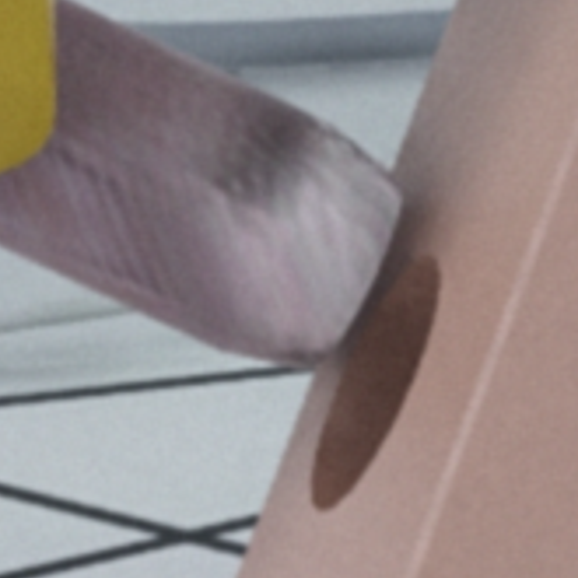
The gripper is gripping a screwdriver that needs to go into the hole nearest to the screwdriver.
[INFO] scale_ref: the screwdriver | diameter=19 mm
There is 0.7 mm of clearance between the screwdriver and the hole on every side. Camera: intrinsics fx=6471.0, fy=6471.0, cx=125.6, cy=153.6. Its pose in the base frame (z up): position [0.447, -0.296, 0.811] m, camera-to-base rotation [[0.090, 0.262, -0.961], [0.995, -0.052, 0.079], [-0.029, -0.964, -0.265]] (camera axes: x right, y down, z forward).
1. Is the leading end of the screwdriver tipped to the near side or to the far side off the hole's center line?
near side
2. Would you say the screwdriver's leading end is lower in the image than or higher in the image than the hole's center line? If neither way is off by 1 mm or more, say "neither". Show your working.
Leading end at (372, 283), hole at (375, 382)
Gap along the axis ≈ 0.1 mm
Pushed straight in, it lands at (373, 283)
Its miss has a component of 90.1 px toward the top of the picture
Scale that way ≈ 13.44 px/mm
Offset = 90.1 / 13.44 = 6.7 mm
Final answer: higher
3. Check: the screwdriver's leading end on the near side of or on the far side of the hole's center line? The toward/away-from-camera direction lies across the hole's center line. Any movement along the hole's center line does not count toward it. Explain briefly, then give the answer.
Leading end at (372, 283), hole at (375, 382)
Gap along the axis ≈ 0.1 mm
Pushed straight in, it lands at (373, 283)
Its miss has a component of 41.7 px to the far side
Scale that way ≈ 3.22 px/mm
Offset = 41.7 / 3.22 = 13.0 mm
Final answer: far side
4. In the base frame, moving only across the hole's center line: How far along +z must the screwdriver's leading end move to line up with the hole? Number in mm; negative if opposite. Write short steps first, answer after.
Move toward the bottom of the picture ≈ 6.7 mm, along [0.21, -0.46, -0.86]
Move to the far side ≈ -13.0 mm, along [-0.98, -0.10, -0.19]
z: 6.7 × -0.86 + -13.0 × -0.19 = -3.3 mm
Final answer: -3.3
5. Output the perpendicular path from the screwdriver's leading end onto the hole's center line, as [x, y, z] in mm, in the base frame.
[14.1, -1.8, -3.4]
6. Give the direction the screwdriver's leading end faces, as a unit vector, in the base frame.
[0.13, 0.88, -0.46]
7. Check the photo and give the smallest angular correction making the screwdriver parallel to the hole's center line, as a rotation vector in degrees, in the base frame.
[0, 3, 7]
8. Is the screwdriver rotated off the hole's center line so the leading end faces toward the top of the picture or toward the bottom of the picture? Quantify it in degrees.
down, 1 deg
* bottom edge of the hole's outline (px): (317, 511)
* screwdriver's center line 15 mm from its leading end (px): (193, 197)
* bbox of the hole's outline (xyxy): [311, 254, 439, 511]
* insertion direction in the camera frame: [0.89, 0.40, 0.19]
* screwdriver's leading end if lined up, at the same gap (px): (373, 382)
